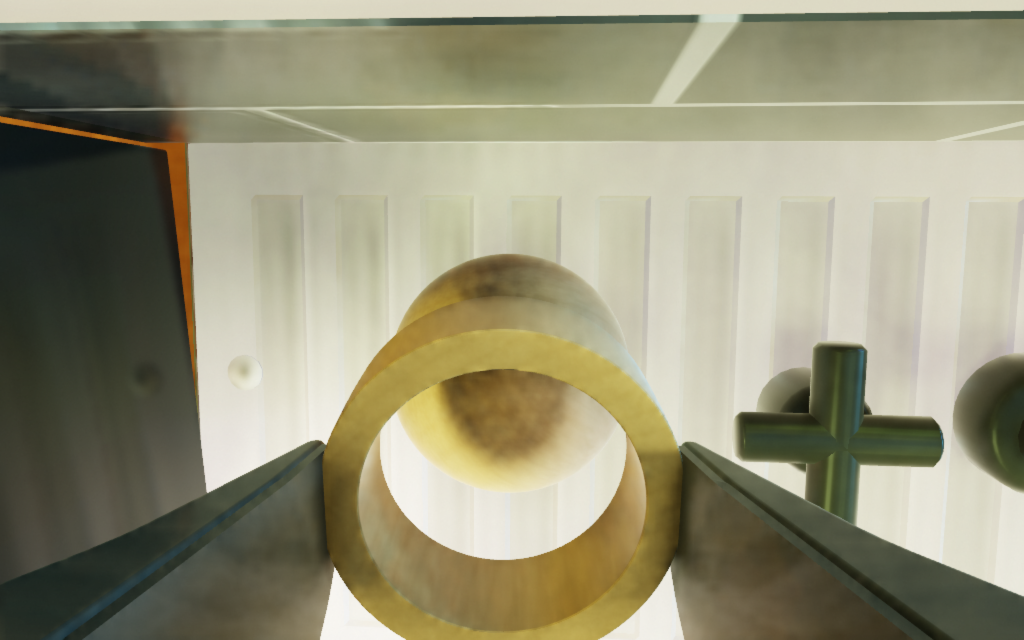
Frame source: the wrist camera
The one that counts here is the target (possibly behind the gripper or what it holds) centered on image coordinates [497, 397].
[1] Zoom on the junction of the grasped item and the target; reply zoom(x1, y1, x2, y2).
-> zoom(300, 110, 830, 640)
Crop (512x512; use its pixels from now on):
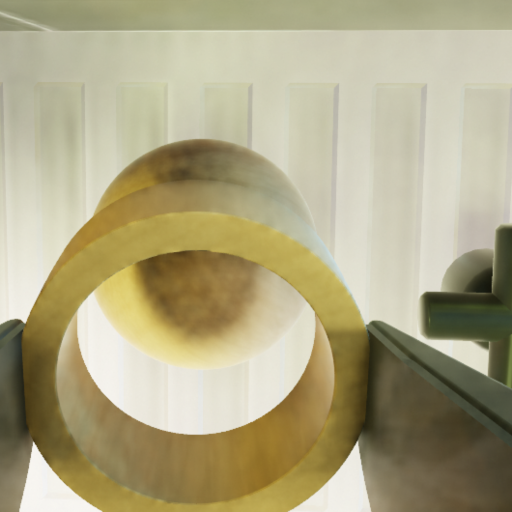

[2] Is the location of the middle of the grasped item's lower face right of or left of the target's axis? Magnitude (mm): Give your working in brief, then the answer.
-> Leading end at (196, 328), target at (190, 277)
Gap along the axis ≈ 14.2 mm
Pushed straight on, it lands at (205, 301)
Its miss has a component of 14.8 px right
Scale that way ≈ 6.53 px/mm
Offset = 14.8 / 6.53 = 2.3 mm
So: Right, 2.3 mm

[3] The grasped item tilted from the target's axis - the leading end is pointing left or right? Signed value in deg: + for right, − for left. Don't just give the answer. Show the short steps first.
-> Leading end at (196, 328)
10 mm back along its center line: (195, 362)
If it were straight, that would be at (188, 351)
The difference has a component of 7.3 px right
At about 8.19 px/mm, that's 7.3 / 8.19 = 0.9 mm
Its back end leans asin(0.9 / 10) = 5° that way, so its leading end points left
So: -5

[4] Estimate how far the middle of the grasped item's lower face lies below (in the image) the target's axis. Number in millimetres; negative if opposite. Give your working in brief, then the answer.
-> Leading end at (196, 328), target at (190, 277)
Gap along the axis ≈ 14.2 mm
Pushed straight on, it lands at (205, 301)
Its miss has a component of 23.9 px down in the image
Scale that way ≈ 6.42 px/mm
Offset = 23.9 / 6.42 = 3.7 mm
So: +3.7

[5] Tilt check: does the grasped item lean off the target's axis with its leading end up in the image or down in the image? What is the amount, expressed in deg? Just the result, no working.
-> Up, 8 degrees

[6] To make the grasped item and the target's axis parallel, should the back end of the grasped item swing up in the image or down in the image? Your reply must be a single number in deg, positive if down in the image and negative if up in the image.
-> -8
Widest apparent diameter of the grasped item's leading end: 306 px
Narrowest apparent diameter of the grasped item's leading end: 282 px
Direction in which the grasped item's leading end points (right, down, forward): [-0.01, -0.25, 0.97]
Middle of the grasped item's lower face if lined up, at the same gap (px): (179, 300)
